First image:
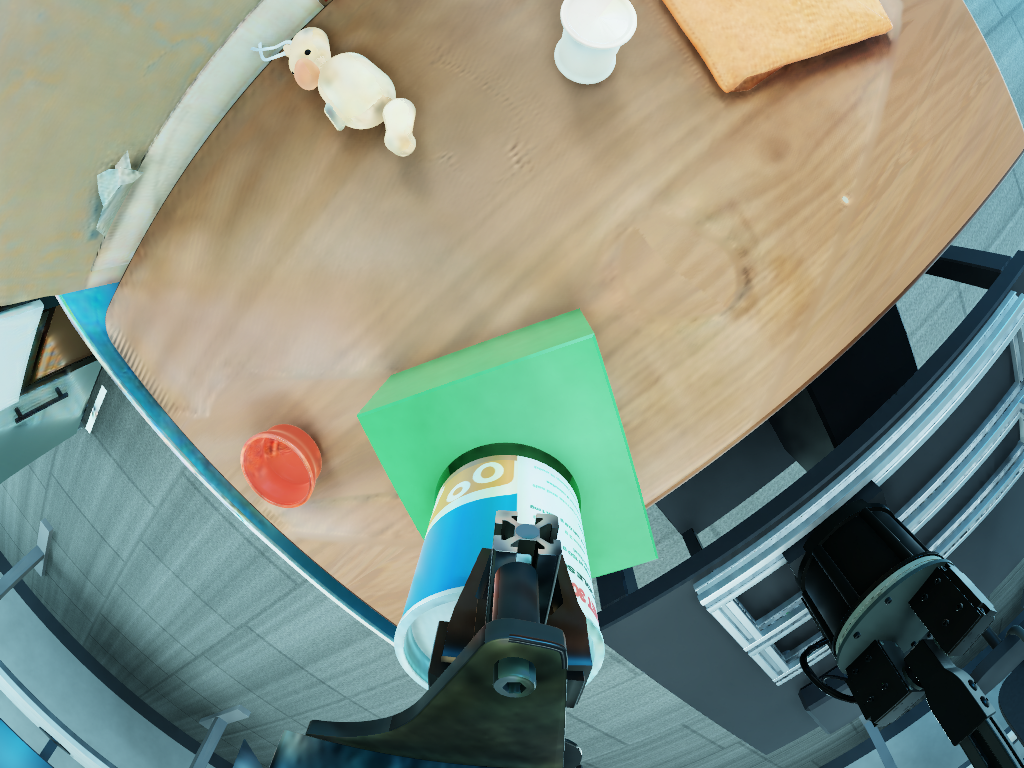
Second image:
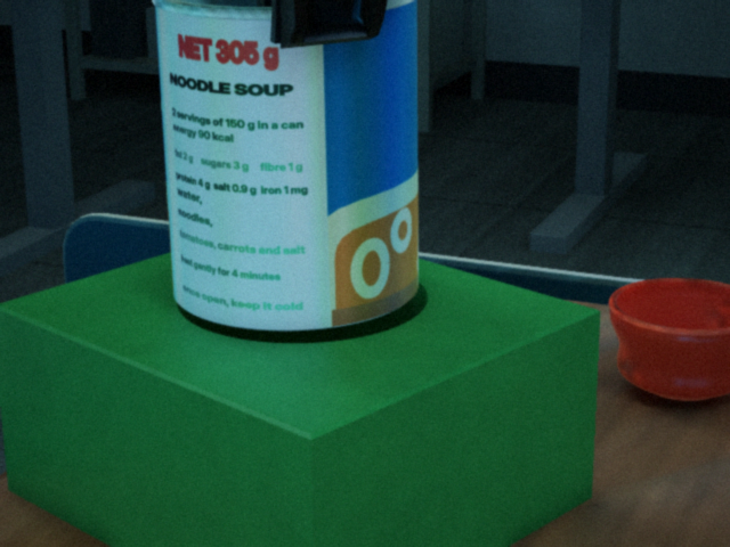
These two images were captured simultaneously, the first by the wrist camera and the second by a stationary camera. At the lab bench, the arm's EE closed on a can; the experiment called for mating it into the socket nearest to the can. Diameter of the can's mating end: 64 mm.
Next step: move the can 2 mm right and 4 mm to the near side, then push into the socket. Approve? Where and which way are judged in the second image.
Yes. It's already straight, so go ahead.
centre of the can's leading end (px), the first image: (507, 517)
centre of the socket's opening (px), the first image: (507, 507)
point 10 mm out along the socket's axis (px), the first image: (506, 521)
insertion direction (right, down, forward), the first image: [0.04, -0.33, 0.94]
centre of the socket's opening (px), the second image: (302, 296)
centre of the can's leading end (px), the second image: (296, 286)
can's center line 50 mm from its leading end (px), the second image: (289, 99)
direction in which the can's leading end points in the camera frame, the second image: [0.02, 0.94, 0.33]
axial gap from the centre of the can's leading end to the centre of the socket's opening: 1 mm
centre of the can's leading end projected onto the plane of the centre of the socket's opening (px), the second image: (296, 292)
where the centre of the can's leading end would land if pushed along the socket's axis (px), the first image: (507, 515)
